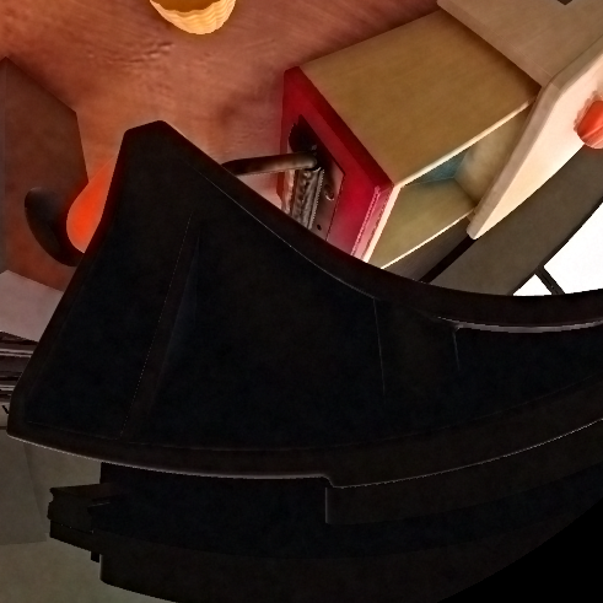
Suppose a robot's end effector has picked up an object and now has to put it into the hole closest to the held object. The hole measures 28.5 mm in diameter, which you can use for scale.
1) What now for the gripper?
Tilt the object's rear end 3° toward the top of the picture, pivoting on its leading end. Shift the object 5.7 mm toward the top of the picture. Then slide it straight in.
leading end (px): (73, 238)
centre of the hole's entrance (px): (58, 226)
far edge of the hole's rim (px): (78, 215)
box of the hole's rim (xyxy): [24, 187, 90, 266]
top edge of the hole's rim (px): (33, 187)
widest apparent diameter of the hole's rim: 92 px
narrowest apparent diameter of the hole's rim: 48 px
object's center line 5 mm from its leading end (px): (86, 232)
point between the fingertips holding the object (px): (182, 156)
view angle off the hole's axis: 58°
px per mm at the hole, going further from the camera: 1.7
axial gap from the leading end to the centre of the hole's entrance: 2.2 mm
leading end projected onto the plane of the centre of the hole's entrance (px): (68, 241)
